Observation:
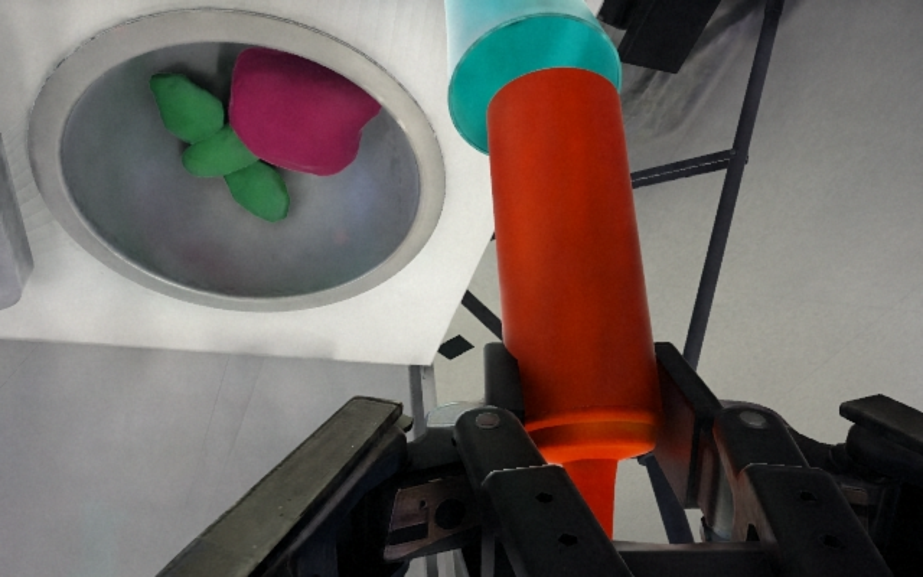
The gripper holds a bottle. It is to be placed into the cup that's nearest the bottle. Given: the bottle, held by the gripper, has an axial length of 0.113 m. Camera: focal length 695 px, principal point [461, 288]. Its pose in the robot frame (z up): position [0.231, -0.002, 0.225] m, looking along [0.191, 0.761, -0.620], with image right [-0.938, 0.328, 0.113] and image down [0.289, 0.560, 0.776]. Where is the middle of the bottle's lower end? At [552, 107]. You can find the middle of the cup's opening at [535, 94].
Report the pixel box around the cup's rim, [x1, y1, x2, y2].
[452, 17, 618, 159]

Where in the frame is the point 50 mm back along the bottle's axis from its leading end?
[569, 279]

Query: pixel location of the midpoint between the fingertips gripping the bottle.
[575, 378]

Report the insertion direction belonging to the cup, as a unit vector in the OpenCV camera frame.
[-0.11, -0.78, 0.62]

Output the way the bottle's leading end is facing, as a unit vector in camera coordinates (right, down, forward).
[-0.04, -0.93, 0.36]

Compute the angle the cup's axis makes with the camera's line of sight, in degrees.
38 deg

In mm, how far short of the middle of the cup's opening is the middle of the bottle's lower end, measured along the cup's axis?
6.7 mm

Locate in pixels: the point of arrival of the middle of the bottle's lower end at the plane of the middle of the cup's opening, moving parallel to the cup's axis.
[547, 92]

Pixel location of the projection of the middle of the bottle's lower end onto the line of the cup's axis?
[539, 109]

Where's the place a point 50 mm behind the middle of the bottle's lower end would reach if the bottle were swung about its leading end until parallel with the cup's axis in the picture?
[595, 244]

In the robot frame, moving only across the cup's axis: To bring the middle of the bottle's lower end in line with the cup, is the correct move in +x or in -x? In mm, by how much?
+x, 3.3 mm

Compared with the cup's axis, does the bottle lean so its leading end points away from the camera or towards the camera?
Towards

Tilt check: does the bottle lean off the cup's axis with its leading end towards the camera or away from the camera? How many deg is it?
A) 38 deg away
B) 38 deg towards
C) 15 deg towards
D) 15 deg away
C

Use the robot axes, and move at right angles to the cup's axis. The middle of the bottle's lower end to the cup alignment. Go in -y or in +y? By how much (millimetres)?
-y, 0.8 mm

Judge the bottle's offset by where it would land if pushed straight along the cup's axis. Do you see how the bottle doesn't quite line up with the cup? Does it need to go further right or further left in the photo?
It needs to go further left.

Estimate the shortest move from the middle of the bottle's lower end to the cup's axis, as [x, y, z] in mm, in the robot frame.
[3.3, -0.8, 0.0]

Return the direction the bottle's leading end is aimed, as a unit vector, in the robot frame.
[-0.16, -0.26, -0.95]

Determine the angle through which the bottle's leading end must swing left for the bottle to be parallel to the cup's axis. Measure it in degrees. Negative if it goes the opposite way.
9

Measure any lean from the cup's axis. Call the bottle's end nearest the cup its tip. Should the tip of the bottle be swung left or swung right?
It should be swung left.

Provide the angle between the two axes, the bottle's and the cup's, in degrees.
18 deg
